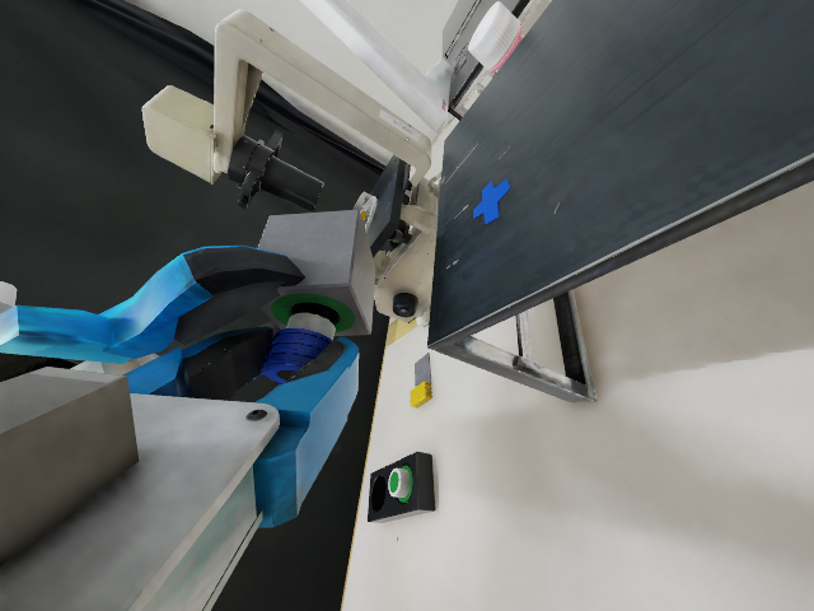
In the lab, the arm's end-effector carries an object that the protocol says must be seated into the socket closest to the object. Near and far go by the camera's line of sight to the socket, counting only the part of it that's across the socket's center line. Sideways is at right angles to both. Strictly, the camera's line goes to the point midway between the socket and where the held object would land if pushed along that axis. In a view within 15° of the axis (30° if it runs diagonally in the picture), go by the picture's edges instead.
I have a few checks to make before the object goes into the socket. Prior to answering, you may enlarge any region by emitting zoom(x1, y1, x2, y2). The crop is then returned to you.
zoom(260, 260, 390, 390)
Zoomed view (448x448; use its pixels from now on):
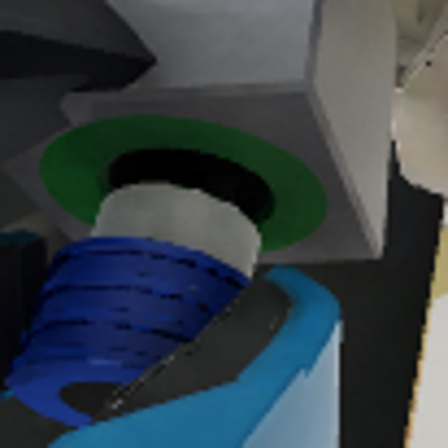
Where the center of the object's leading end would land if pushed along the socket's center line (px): (188, 193)
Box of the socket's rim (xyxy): [100, 149, 271, 231]
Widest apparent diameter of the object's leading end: 162 px
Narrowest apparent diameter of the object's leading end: 73 px

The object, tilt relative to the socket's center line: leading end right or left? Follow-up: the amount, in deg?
Right, 6°

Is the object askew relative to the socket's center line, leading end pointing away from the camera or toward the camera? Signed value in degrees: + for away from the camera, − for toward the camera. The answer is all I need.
1
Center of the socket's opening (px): (187, 193)
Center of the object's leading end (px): (183, 223)
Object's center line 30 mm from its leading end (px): (140, 360)
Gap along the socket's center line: 7 mm
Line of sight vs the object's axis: 63°
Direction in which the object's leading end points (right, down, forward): [0.08, -0.82, 0.57]
